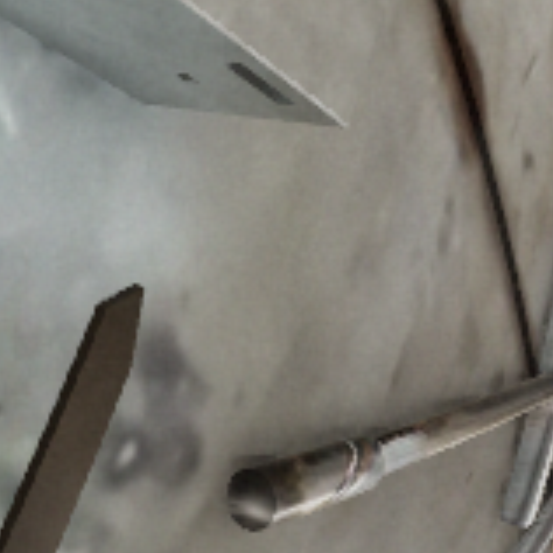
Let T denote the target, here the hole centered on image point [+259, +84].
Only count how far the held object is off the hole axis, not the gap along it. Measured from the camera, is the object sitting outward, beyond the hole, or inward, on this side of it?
Outward
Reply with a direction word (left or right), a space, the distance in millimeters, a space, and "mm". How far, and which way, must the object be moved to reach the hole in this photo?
right 5.9 mm
